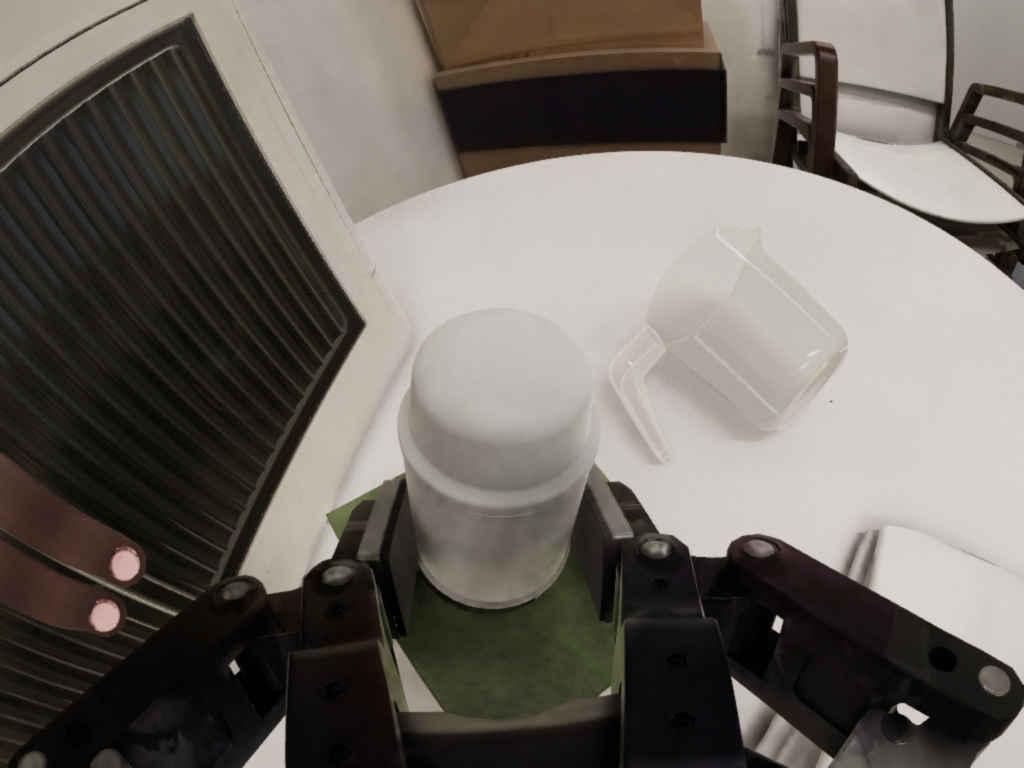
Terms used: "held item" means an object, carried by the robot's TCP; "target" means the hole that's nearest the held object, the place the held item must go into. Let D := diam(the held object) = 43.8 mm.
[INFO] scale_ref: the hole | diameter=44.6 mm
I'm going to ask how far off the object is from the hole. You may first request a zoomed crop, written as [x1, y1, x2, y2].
[330, 200, 740, 610]
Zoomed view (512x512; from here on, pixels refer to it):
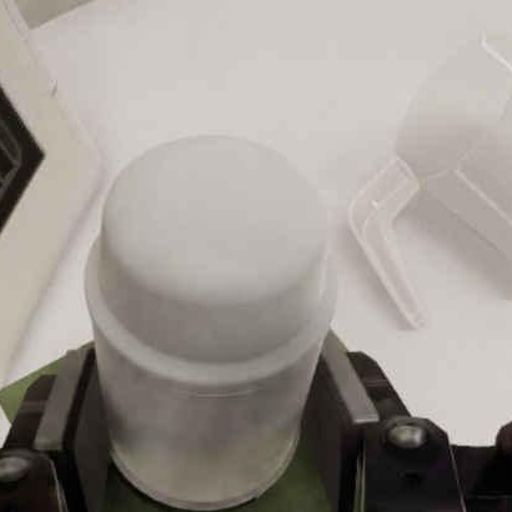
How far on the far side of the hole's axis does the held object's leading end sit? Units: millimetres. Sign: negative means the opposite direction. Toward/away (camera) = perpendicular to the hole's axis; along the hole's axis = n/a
-0.3
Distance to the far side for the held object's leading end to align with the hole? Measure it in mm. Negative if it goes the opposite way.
+0.3
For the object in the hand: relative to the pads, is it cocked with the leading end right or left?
left
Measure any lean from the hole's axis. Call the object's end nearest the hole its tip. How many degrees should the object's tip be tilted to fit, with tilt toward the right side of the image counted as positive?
-3°
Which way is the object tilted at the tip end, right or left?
Right
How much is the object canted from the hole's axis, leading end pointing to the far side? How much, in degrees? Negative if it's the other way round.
-7
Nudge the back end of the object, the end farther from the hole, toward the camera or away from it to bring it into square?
Toward the camera
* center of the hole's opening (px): (197,422)
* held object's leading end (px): (201,418)
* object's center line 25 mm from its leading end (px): (206,365)
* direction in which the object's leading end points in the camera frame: [-0.08, 0.66, 0.75]
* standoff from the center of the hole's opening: 5.3 mm
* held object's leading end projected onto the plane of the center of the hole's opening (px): (199,424)
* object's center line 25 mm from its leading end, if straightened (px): (210,382)
